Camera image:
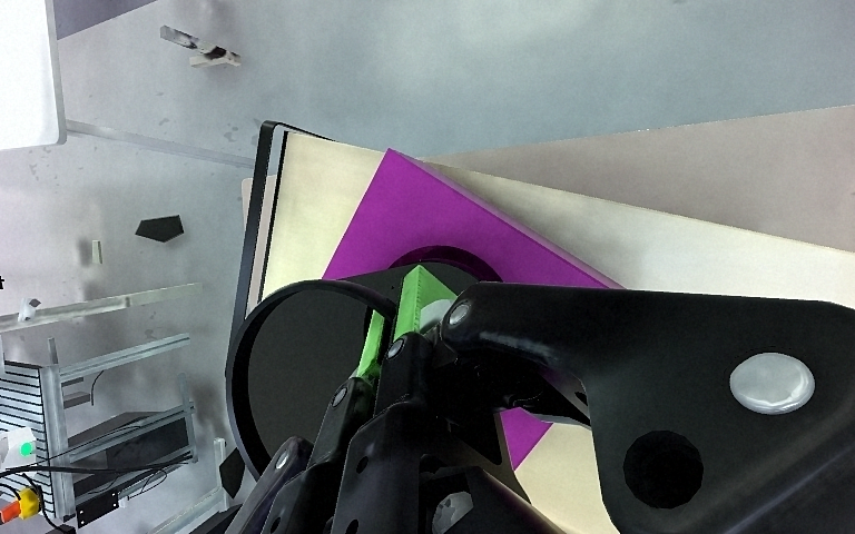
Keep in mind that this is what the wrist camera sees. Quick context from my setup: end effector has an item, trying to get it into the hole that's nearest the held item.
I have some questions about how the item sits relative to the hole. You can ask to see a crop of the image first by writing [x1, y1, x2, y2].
[280, 170, 620, 510]
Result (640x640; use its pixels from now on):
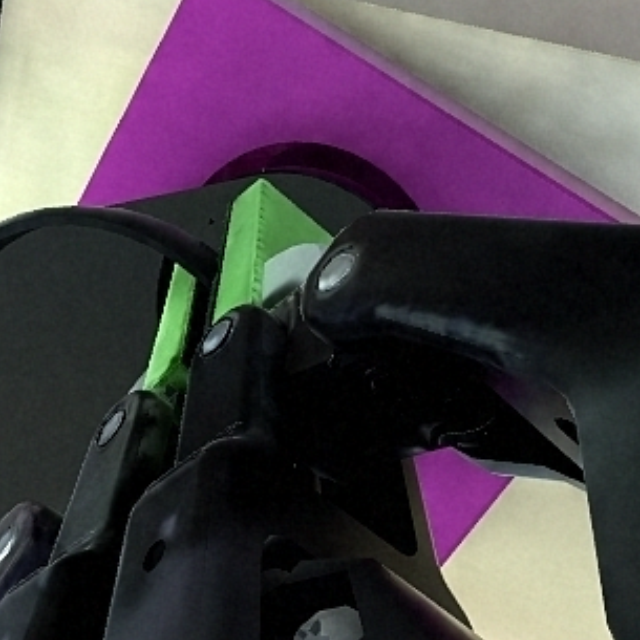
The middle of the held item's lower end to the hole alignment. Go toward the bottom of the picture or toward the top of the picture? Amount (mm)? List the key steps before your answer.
Leading end at (296, 311), hole at (298, 288)
Gap along the axis ≈ 1.1 mm
Pushed straight in, it lands at (298, 310)
Its miss has a component of 21.7 px toward the bottom of the picture
Scale that way ≈ 3.53 px/mm
Offset = 21.7 / 3.53 = 6.1 mm
So: up, 6.1 mm
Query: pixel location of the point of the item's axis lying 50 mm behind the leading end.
(215, 366)
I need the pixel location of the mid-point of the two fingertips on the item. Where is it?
(266, 253)
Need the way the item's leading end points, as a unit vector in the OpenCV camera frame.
[0.38, -0.08, 0.92]
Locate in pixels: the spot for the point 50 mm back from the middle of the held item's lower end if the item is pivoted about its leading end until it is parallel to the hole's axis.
(214, 366)
